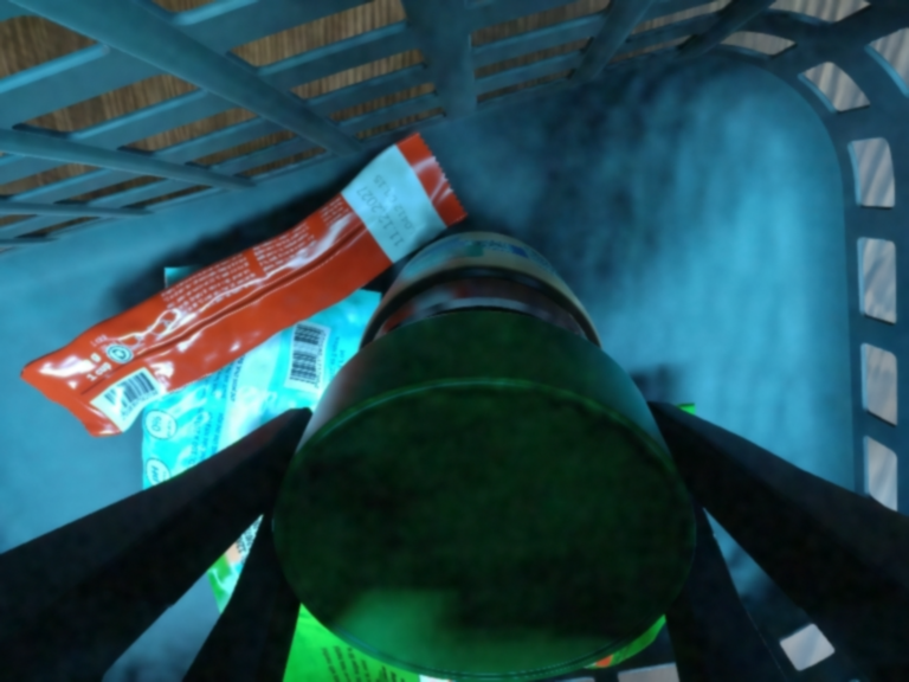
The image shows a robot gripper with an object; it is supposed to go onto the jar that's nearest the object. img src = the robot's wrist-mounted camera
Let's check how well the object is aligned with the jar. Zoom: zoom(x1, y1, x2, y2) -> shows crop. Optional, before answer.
zoom(230, 180, 720, 670)
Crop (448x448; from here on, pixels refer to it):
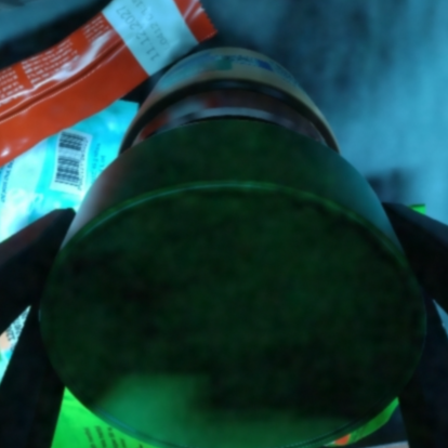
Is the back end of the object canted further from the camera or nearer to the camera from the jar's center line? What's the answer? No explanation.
further
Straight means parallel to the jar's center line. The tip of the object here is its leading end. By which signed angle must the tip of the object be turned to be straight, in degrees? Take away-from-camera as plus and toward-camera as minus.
+7°
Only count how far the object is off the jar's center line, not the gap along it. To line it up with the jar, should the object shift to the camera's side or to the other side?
the camera's side
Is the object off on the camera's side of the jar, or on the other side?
the other side
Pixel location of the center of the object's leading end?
(228, 264)
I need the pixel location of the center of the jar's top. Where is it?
(229, 227)
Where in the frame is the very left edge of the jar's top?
(106, 228)
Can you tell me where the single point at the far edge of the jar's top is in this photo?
(231, 329)
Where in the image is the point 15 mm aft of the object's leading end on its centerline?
(228, 319)
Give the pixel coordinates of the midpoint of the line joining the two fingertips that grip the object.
(229, 229)
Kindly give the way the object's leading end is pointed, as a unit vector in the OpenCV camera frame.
[0.05, -0.44, 0.90]
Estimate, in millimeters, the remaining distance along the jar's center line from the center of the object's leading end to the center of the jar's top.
15 mm
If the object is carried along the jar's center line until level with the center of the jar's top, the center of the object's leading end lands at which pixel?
(228, 229)
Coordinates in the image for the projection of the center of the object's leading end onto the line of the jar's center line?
(230, 261)
